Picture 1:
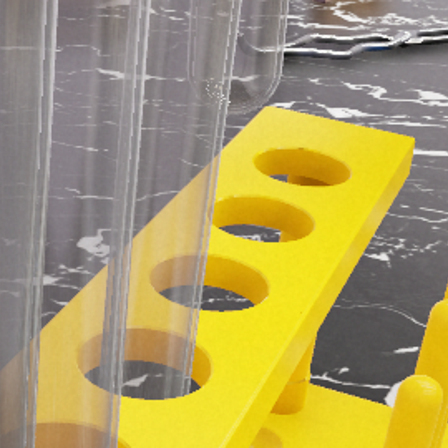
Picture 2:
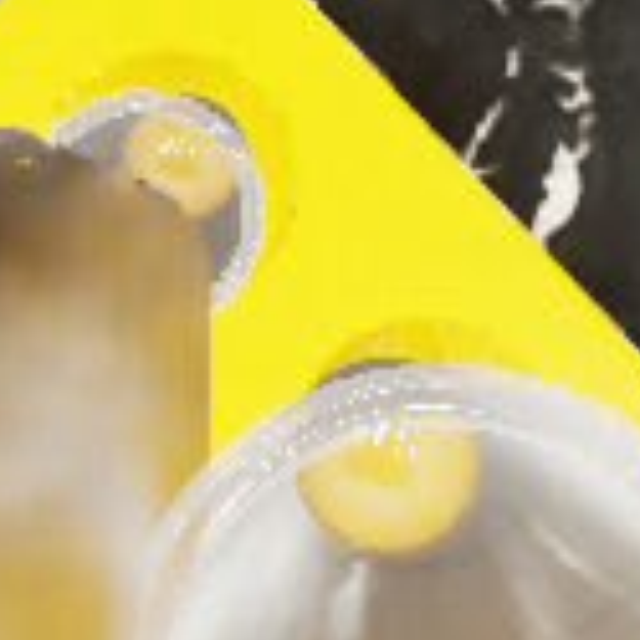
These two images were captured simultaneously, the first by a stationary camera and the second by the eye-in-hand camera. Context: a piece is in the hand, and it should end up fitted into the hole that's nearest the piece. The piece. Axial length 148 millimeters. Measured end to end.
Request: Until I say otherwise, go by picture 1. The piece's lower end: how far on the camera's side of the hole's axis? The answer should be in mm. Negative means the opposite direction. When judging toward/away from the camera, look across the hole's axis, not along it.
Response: 5.9

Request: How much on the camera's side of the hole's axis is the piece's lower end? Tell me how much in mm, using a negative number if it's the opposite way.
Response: 5.9

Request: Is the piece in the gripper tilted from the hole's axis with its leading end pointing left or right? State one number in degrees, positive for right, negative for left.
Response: 3

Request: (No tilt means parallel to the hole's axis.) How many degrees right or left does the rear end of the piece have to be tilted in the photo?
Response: 3° right.

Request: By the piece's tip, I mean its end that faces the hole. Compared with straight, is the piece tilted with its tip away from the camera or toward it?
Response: It's tilted with its tip away from the camera.
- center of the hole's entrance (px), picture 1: (209, 280)
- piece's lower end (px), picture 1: (231, 110)
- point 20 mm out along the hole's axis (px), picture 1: (222, 179)
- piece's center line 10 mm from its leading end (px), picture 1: (235, 51)
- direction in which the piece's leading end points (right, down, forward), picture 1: [-0.03, 0.79, 0.61]
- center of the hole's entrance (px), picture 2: (423, 445)
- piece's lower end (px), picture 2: (385, 458)
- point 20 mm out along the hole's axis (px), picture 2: (438, 475)
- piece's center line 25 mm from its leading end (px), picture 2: (388, 472)
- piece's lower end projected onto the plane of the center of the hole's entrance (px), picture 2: (365, 409)
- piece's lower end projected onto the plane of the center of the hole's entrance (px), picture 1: (206, 295)

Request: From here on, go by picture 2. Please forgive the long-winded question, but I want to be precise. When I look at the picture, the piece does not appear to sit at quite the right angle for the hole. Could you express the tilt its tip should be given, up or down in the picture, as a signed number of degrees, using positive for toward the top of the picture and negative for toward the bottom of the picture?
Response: +5°

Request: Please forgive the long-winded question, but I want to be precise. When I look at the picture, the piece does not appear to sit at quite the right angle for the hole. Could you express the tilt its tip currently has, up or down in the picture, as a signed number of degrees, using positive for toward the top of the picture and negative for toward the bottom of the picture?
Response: -5°

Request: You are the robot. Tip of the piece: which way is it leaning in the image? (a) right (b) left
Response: a
